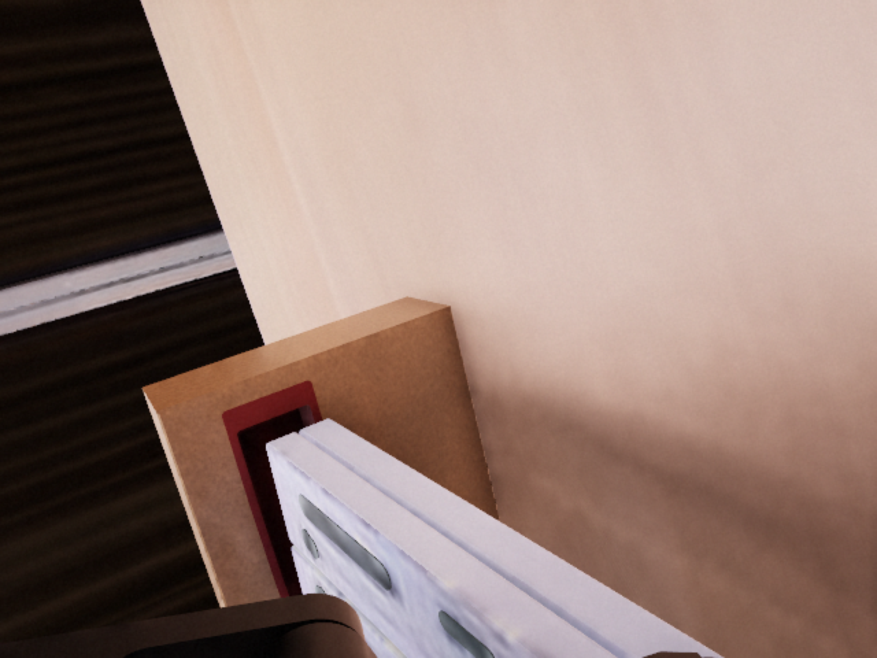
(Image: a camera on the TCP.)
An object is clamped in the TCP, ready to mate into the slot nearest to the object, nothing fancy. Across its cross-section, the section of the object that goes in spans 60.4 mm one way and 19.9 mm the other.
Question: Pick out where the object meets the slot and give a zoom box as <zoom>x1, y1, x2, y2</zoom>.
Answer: <zoom>110, 228, 540, 658</zoom>
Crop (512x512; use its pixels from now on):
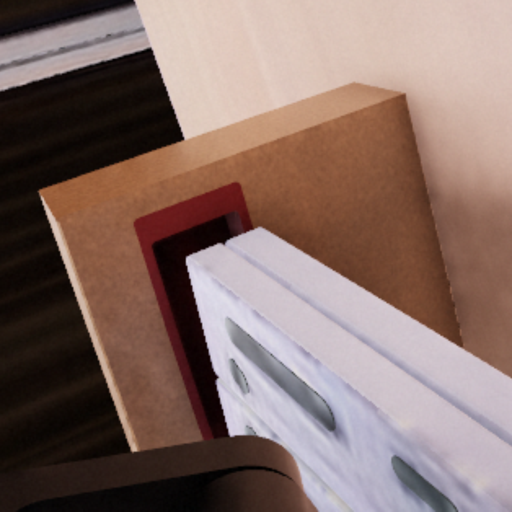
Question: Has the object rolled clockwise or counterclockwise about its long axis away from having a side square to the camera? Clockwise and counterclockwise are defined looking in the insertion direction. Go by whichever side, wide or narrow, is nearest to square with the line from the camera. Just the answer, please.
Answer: clockwise
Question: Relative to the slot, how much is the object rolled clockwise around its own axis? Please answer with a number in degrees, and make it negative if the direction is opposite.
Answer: 2
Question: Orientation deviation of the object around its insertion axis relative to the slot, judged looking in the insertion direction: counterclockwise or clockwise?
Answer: clockwise
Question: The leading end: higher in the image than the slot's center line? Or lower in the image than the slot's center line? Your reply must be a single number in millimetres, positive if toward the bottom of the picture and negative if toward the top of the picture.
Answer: 1.1
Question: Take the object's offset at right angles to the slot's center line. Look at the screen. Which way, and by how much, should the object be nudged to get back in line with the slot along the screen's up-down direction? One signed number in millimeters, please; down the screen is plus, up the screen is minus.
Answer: -1.1 mm
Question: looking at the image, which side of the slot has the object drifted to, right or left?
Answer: right
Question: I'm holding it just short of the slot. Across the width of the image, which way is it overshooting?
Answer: To the right.
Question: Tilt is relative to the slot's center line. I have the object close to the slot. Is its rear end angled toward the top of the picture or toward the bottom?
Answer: Bottom
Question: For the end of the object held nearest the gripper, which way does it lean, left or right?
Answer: right
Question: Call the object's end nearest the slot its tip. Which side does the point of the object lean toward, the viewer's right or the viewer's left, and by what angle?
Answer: The viewer's left, 7°
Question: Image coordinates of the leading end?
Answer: (249, 352)
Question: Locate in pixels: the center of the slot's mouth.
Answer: (230, 342)
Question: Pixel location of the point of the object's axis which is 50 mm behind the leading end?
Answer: (361, 451)
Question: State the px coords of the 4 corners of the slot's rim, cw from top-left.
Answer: (149, 243), (237, 209), (303, 430), (223, 471)
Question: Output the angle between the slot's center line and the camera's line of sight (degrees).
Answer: 28 deg
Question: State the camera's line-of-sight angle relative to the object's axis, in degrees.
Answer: 35 deg
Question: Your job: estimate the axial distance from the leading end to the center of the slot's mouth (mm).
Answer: 5.0 mm
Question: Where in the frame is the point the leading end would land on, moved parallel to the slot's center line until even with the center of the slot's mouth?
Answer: (242, 344)
